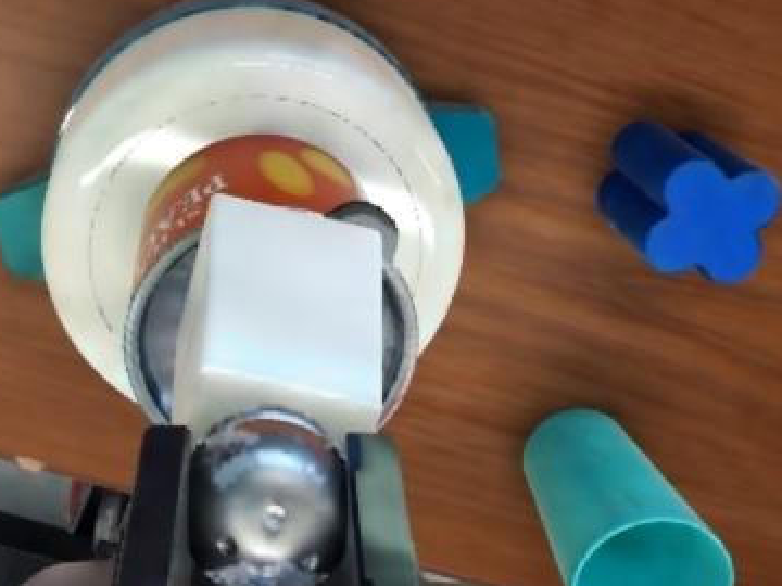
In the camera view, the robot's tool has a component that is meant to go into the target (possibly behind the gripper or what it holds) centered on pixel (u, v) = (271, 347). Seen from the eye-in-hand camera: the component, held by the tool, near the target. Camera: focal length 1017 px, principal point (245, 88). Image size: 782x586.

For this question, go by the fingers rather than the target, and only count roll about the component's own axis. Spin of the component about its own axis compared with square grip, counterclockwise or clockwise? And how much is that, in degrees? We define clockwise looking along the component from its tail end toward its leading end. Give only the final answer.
12° clockwise
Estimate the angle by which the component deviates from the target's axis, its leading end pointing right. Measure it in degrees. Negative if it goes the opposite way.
5
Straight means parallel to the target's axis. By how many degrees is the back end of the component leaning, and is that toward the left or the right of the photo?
5°, toward the left.
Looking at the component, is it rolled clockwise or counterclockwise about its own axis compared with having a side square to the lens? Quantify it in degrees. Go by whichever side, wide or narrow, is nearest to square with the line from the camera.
11° clockwise
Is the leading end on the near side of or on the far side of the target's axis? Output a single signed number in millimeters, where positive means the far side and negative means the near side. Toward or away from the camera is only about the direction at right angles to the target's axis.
-18.1
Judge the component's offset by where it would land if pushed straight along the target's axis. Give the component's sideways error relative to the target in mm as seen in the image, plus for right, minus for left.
+2.9 mm
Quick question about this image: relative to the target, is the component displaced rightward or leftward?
It's displaced rightward.
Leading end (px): (277, 285)
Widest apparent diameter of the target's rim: 264 px
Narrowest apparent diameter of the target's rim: 236 px
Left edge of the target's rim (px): (140, 365)
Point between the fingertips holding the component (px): (266, 486)
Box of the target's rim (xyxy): [139, 224, 402, 462]
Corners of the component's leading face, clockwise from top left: (212, 189), (382, 228), (339, 376), (176, 338)
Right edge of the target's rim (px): (403, 328)
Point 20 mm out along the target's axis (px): (278, 398)
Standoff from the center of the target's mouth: 7.1 mm
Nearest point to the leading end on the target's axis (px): (274, 364)
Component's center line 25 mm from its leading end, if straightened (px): (286, 346)
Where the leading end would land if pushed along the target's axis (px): (274, 270)
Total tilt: 5°
